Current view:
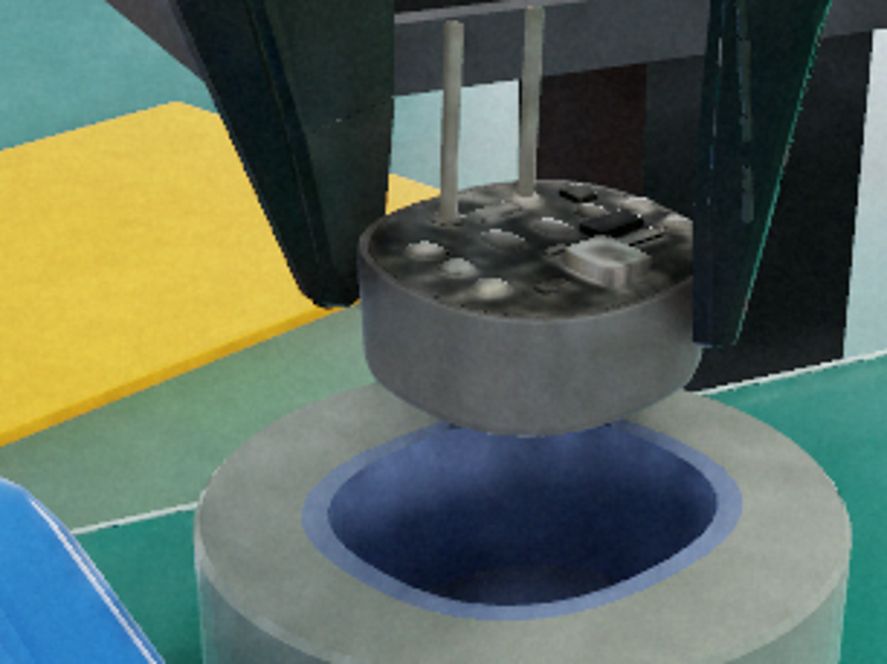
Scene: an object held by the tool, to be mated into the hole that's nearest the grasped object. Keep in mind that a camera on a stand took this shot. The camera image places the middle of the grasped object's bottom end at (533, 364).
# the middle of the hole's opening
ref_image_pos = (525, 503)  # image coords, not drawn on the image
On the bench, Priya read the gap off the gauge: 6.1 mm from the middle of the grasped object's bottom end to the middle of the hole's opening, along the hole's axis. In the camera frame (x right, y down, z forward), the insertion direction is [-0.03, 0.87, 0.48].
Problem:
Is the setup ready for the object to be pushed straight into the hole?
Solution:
Not yet. Swing the object's top 2° left, pivoting on its lower end. Shift the object 12 mm toward the camera. Then guide it straight in.
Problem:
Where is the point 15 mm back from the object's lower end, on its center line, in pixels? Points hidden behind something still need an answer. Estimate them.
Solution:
(543, 187)
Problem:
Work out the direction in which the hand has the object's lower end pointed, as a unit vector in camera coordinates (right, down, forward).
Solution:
[-0.07, 0.86, 0.50]
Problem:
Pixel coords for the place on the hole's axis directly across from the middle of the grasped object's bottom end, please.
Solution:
(526, 432)
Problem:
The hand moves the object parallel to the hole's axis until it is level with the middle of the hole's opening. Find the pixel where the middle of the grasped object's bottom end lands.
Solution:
(532, 432)
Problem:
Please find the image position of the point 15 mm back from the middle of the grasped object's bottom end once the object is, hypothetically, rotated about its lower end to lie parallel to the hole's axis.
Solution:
(536, 185)
